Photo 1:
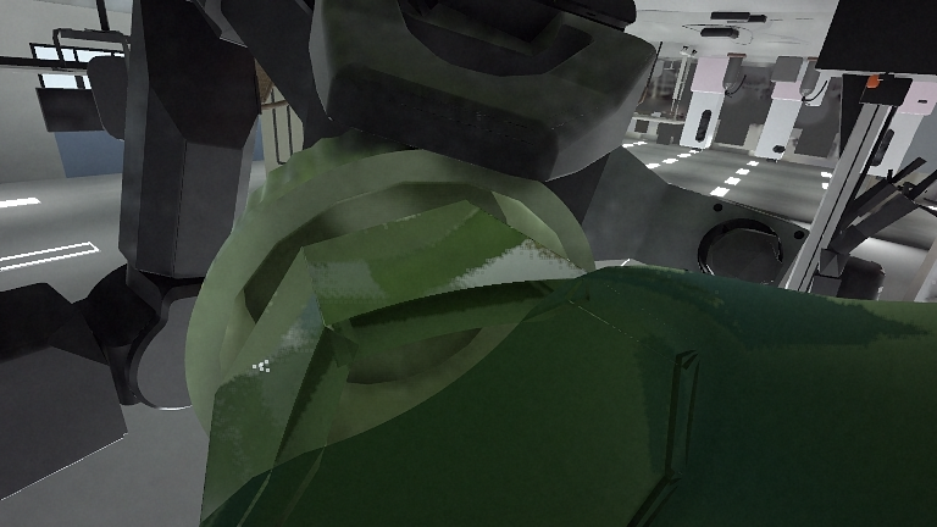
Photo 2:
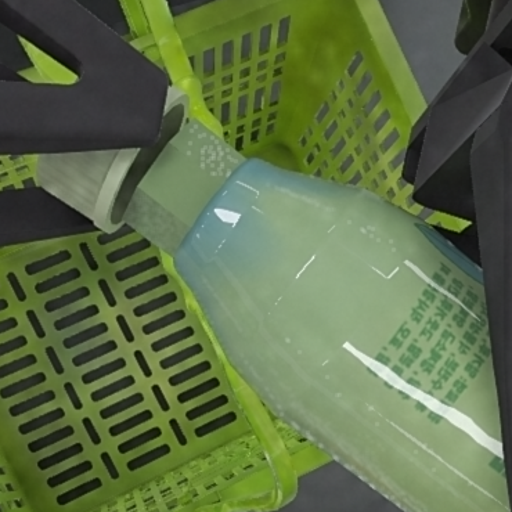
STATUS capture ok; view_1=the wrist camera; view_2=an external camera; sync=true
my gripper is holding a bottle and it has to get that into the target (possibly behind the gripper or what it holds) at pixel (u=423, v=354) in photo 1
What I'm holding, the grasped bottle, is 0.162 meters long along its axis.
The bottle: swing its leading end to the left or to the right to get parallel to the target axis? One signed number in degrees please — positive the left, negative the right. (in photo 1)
-5
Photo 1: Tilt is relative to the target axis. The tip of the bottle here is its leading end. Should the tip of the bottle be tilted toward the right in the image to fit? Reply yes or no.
yes
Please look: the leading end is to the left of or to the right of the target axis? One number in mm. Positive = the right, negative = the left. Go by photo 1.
-0.5
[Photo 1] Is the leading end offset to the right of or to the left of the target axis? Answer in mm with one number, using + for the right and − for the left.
-0.5
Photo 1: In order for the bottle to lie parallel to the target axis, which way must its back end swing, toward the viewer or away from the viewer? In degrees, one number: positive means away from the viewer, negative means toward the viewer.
0
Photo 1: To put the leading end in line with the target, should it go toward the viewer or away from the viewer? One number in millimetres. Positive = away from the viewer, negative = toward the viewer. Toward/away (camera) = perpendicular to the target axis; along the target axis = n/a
0.1
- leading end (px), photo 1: (426, 377)
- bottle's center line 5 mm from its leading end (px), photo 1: (452, 422)
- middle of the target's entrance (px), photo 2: (147, 164)
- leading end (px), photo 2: (160, 170)
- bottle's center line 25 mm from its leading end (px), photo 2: (260, 249)
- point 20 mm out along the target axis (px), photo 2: (232, 222)
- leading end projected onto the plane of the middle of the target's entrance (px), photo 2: (148, 162)
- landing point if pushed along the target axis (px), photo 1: (417, 355)
